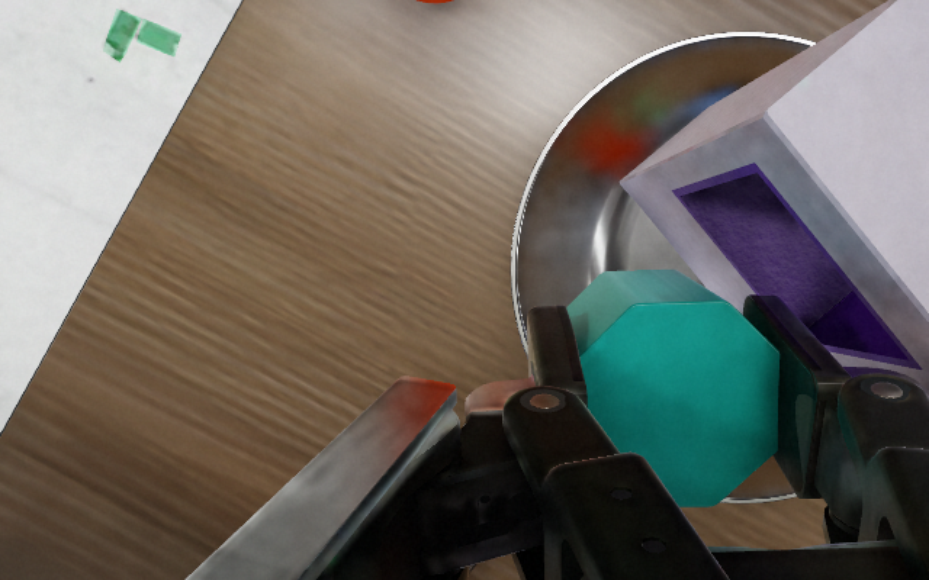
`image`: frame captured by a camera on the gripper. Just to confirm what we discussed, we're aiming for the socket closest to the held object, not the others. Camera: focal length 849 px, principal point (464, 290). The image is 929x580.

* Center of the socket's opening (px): (779, 267)
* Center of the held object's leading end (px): (726, 309)
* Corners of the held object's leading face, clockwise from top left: (671, 264), (722, 294), (795, 366), (729, 320)
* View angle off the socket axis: 73°
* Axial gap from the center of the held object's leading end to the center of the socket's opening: 13.1 mm
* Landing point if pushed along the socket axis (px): (777, 266)
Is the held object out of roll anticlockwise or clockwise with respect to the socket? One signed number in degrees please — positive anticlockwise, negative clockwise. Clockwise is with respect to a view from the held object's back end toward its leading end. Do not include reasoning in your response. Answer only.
-3
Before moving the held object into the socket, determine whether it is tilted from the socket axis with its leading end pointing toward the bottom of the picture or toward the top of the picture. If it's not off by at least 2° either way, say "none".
Up
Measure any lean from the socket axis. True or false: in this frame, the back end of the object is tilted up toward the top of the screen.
False
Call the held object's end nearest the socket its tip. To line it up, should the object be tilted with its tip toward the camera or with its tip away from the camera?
Tilt it 10° with its tip away from the camera.
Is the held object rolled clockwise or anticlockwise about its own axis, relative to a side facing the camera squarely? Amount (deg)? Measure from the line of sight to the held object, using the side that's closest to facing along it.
Clockwise, 18°
